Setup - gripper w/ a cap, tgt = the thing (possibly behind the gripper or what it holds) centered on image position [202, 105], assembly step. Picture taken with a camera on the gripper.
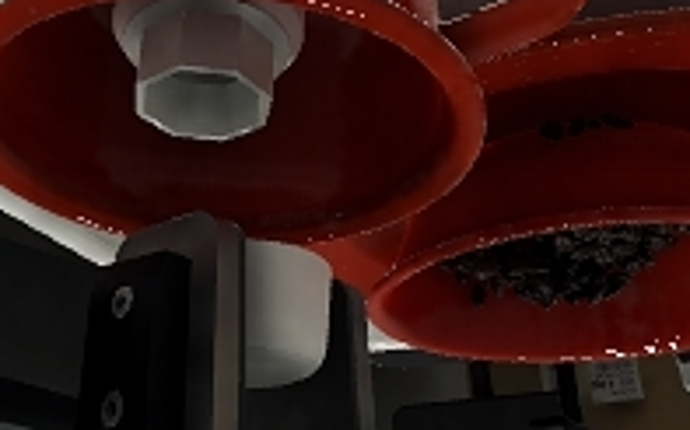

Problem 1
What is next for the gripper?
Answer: Move the cap 8 mm to the left and 6 mm toward the viewer. Then slide it straight on.
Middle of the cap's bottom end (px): (238, 273)
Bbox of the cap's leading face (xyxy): [145, 238, 331, 301]
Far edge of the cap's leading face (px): (234, 301)
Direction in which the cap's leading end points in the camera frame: [0.00, -0.87, 0.49]
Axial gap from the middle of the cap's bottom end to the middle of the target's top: 30 mm
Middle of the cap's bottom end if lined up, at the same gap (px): (190, 257)
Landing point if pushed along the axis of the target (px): (245, 125)
